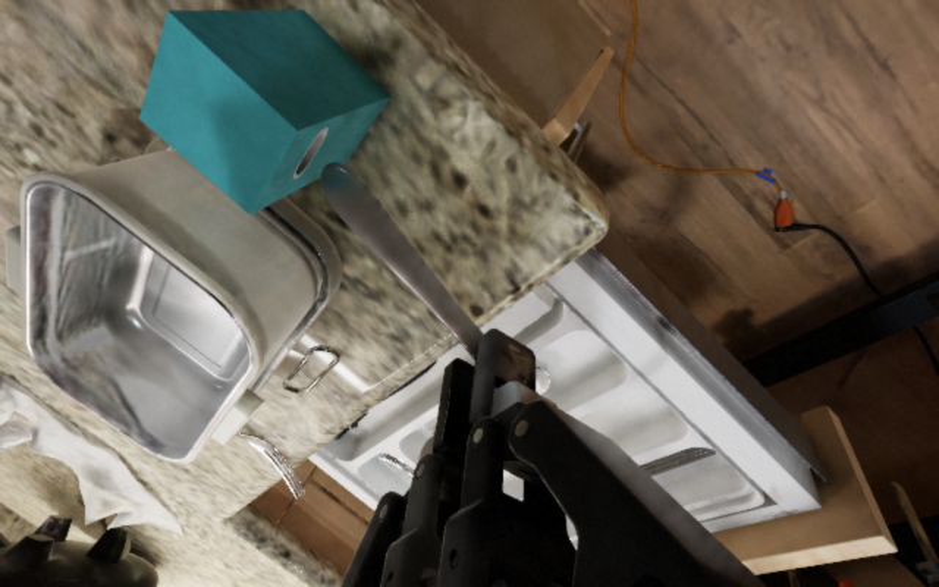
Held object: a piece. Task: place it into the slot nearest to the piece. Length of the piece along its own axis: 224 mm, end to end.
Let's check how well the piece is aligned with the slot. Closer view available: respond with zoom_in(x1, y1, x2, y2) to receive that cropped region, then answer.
zoom_in(240, 70, 490, 320)
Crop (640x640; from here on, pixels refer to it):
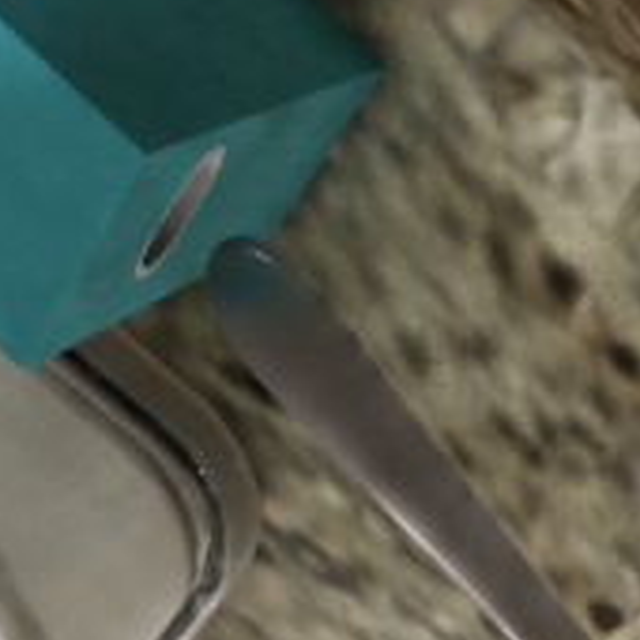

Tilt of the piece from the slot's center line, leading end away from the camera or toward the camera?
away

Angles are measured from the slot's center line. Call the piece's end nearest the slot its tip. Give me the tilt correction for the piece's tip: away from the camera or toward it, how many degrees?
Toward the camera, 9°

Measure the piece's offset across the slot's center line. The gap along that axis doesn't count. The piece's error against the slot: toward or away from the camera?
Away

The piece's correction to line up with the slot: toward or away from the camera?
Toward

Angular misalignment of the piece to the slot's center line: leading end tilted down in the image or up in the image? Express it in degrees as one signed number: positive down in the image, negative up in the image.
-7

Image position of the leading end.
(216, 248)

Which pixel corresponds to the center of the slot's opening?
(178, 214)

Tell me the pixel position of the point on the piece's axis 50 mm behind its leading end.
(435, 505)

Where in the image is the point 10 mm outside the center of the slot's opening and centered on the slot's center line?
(234, 265)

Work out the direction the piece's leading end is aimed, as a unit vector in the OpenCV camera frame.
[-0.65, -0.76, 0.01]

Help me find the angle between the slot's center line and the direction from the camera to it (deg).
74°

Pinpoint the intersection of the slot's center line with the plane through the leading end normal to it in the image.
(205, 239)

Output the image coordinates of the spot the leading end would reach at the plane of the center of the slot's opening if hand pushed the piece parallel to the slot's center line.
(190, 225)

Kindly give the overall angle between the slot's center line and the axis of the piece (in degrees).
12°
